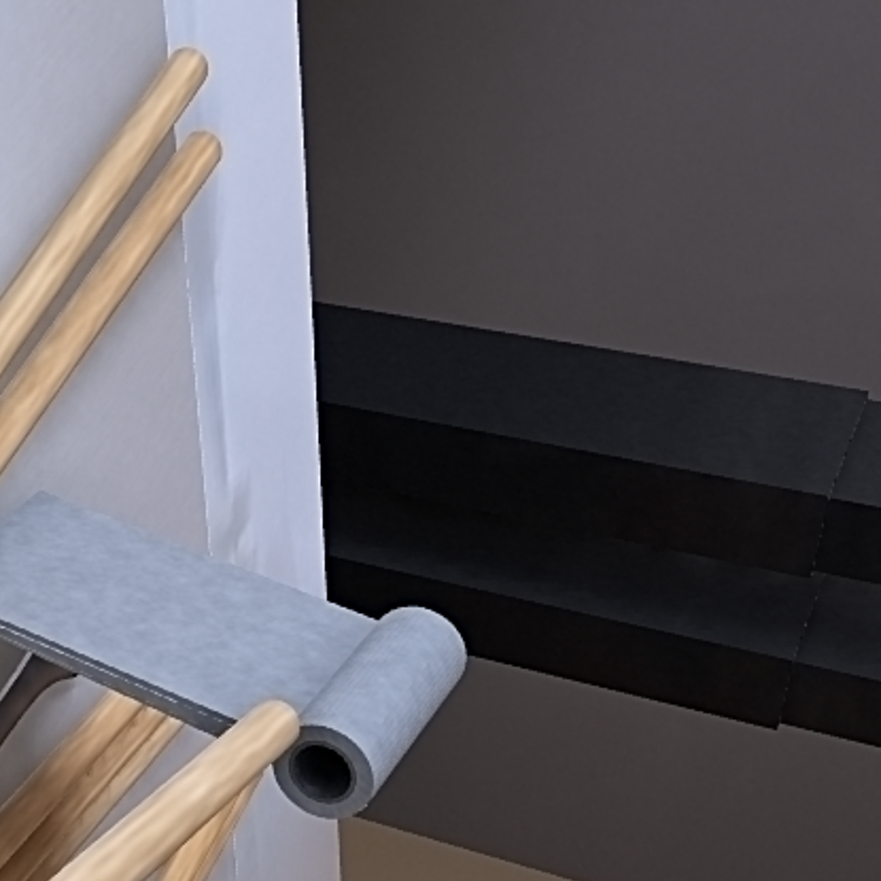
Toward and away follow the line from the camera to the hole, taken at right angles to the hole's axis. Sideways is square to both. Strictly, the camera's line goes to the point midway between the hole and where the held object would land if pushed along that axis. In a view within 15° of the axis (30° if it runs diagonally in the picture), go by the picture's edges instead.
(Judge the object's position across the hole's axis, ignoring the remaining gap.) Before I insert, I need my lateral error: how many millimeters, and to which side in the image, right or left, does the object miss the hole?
9 mm, left

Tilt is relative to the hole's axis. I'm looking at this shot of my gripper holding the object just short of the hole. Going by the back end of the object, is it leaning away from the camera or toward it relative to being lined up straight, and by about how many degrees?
Toward the camera, 9°

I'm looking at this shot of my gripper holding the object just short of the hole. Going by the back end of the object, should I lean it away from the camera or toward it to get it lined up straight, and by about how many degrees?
Away from the camera, 9°

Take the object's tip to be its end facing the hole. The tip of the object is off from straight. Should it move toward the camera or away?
toward

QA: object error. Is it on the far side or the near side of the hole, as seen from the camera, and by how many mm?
Near side, 3 mm
